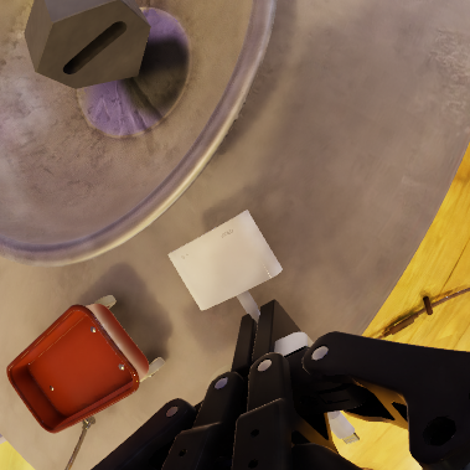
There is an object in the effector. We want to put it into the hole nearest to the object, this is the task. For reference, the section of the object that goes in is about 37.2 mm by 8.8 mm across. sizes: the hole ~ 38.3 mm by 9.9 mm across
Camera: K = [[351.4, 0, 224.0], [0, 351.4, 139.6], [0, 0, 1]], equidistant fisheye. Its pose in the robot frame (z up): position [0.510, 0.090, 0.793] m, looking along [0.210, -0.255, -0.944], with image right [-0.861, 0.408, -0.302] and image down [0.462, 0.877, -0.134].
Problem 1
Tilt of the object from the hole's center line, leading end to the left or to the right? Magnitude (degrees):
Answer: 0°
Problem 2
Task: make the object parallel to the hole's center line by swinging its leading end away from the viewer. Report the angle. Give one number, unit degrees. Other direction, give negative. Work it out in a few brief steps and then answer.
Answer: Leading end at (206, 233)
50 mm back along its center line: (270, 338)
If it were straight, that would be at (272, 341)
The difference has a component of 3.0 px away from the viewer
At about 0.67 px/mm, that's 3.0 / 0.67 = 4.5 mm
Its back end leans asin(4.5 / 50) = 5° that way, so its leading end points toward the viewer
Answer: 5
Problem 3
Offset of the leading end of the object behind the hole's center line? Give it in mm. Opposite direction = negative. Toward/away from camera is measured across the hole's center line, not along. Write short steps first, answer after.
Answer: Leading end at (206, 233), hole at (94, 48)
Gap along the axis ≈ 97.1 mm
Pushed straight in, it lands at (108, 48)
Its miss has a component of 6.3 px away from the viewer
Scale that way ≈ 1.3 px/mm
Offset = 6.3 / 1.3 = 4.8 mm
Answer: 4.8
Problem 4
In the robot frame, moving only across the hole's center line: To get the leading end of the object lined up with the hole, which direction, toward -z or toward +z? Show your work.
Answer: Move to the right ≈ -6.0 mm, along [-0.92, -0.10, -0.38]
Move away from the viewer ≈ -4.8 mm, along [0.38, 0.04, -0.92]
z: -6.0 × -0.38 + -4.8 × -0.92 = 6.7 mm
Answer: +z
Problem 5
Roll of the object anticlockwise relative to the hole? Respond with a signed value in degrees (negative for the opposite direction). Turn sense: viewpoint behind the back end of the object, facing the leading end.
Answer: 2
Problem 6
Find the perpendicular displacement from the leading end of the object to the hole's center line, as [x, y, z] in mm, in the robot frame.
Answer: [3.7, 0.4, 6.8]
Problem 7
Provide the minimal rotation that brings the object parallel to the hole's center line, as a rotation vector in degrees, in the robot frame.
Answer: [5, 1, 2]
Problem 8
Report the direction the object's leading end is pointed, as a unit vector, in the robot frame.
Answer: [0.08, -0.99, 0.08]
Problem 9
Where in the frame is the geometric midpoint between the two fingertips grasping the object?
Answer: (272, 324)
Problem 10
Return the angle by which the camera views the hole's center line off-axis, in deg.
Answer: 51
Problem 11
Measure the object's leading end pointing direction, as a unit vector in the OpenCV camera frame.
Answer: [-0.50, -0.84, 0.19]
